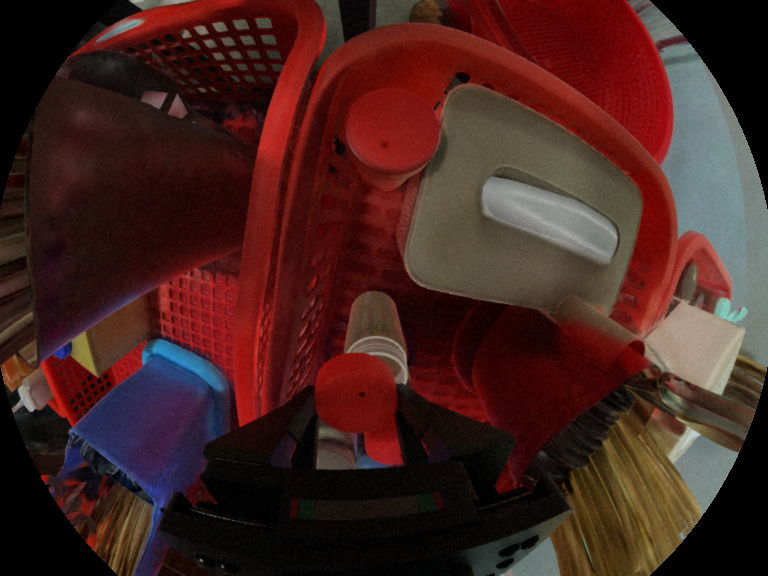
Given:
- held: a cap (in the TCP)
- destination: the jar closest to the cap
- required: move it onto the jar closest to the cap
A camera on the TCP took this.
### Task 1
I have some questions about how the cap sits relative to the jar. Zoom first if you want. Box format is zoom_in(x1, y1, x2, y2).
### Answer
zoom_in(270, 320, 440, 490)
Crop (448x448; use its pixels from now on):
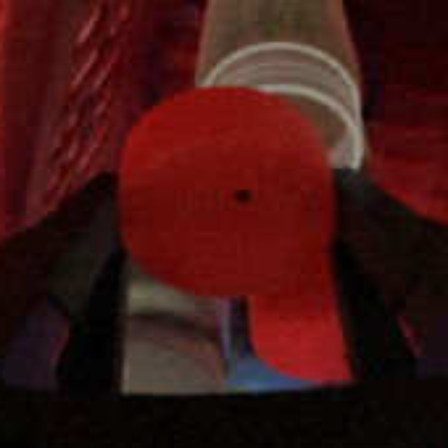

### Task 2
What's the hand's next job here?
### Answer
Tilt the cap's tail end 4° left, pivoting on its leading end. Move the cap 11.3 mm right. Then push it straight on.

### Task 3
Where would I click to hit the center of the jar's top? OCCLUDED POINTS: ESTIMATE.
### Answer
[280, 156]

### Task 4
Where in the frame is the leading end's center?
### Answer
[225, 173]

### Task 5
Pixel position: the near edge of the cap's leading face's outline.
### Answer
[224, 84]

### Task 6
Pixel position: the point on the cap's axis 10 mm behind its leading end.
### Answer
[226, 204]

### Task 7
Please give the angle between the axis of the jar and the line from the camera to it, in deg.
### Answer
37°

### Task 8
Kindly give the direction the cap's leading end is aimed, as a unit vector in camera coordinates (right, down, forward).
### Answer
[-0.12, -0.29, 0.95]

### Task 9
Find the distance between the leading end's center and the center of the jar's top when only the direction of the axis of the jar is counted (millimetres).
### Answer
4.0 mm

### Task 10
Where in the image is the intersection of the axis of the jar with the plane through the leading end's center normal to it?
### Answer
[280, 167]

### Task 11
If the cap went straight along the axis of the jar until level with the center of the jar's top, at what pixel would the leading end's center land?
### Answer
[225, 162]

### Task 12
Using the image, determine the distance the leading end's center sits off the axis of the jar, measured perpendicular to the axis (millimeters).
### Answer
11.4 mm
